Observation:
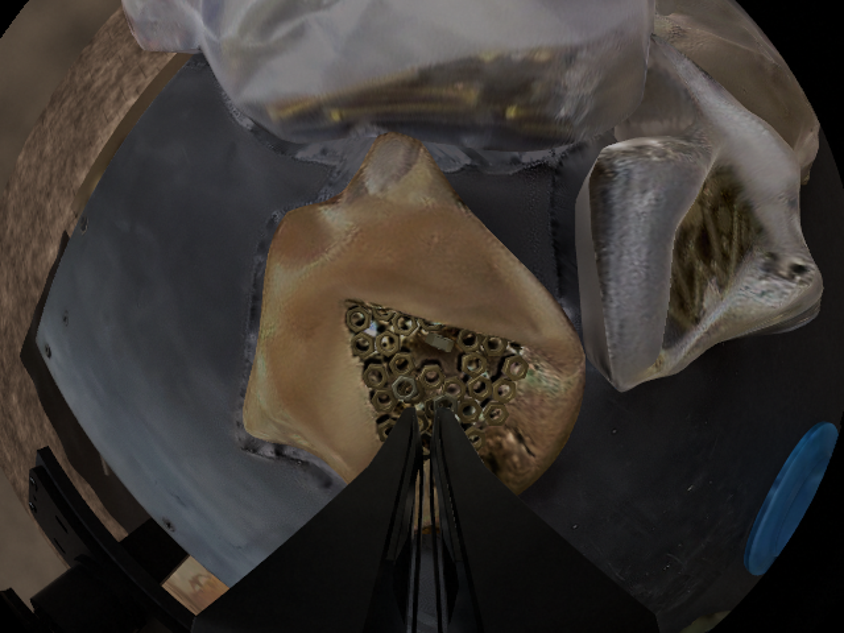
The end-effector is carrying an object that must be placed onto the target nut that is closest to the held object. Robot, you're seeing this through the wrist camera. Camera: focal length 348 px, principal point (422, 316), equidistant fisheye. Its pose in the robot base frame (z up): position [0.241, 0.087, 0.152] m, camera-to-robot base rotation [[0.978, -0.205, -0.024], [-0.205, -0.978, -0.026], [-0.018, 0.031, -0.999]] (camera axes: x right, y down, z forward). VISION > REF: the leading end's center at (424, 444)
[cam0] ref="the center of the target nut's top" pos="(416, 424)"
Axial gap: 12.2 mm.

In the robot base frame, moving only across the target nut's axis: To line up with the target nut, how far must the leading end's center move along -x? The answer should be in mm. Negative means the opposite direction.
2.6
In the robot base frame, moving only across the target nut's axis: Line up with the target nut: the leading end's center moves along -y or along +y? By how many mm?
+y, 2.9 mm
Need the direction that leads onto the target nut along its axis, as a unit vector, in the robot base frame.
[0.00, 0.00, -1.00]
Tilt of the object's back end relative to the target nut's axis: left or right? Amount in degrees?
Can't tell exactly from this view: somewhere between 11° left and 17° right. I'd look again from closer, or from another side.
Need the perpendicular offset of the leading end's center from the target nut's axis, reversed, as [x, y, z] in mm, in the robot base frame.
[-2.6, 2.9, 0.0]
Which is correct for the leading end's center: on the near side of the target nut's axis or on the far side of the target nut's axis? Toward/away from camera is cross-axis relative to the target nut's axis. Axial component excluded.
far side
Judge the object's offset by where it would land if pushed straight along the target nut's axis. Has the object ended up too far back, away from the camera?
Yes
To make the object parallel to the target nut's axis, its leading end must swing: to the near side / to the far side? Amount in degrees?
Unclear from this view: somewhere between 25° to the near side and 5° to the far side. A closer look or another angle would help.
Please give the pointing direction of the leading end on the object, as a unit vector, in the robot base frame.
[-0.04, -0.13, -0.99]
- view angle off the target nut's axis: 20°
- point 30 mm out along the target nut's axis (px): (412, 461)
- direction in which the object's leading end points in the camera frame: [0.01, 0.10, 0.99]
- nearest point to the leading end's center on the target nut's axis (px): (414, 437)
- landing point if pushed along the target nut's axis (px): (425, 430)
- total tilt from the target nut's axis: 8°
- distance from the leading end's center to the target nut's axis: 3.9 mm
